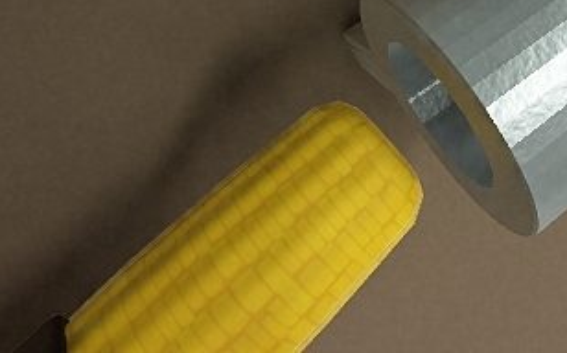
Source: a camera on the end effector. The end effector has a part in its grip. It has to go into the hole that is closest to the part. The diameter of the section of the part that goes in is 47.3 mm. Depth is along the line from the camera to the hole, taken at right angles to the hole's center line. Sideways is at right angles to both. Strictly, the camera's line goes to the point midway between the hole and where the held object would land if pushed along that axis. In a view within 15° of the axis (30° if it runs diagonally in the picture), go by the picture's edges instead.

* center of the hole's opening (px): x=436, y=114
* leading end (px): x=387, y=140
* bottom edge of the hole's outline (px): x=488, y=188
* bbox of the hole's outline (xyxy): [387, 42, 493, 187]
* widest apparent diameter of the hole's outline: 174 px
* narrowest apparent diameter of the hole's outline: 39 px
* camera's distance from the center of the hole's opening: 17.8 cm
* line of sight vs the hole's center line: 77°
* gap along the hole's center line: 16 mm
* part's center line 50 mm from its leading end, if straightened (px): x=240, y=245
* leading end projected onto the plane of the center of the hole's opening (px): x=429, y=110
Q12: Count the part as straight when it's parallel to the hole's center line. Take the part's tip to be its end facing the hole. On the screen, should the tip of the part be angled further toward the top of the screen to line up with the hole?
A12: No
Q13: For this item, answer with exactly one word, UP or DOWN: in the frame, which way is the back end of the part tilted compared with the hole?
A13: DOWN
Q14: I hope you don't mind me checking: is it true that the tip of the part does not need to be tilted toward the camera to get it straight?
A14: Yes
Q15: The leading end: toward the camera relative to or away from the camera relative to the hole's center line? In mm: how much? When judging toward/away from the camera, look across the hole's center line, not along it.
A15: Hard to tell from this view: somewhere between 5 mm toward and 6 mm away. A closer look or another angle would help.
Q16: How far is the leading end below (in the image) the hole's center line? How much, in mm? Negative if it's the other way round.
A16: -2
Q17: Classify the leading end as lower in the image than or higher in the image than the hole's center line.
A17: higher
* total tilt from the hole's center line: 9°
